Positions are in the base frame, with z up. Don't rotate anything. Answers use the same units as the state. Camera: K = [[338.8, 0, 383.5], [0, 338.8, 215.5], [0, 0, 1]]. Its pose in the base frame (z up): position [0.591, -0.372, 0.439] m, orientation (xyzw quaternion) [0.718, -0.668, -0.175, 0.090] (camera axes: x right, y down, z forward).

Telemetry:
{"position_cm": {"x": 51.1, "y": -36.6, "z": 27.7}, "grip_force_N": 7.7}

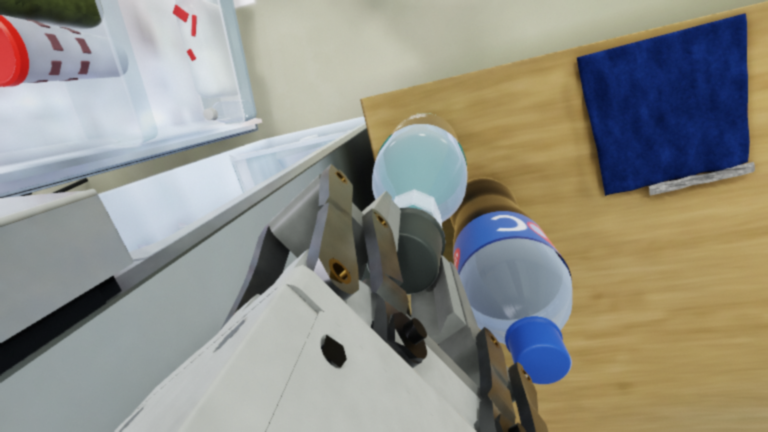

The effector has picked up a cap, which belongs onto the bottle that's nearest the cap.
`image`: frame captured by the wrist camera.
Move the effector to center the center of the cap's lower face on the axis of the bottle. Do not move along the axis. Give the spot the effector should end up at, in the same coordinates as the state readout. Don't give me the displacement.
{"x": 51.6, "y": -36.7, "z": 27.7}
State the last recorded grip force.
7.7 N
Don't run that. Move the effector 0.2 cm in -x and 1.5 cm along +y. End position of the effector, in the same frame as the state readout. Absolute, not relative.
{"x": 50.9, "y": -35.1, "z": 27.7}
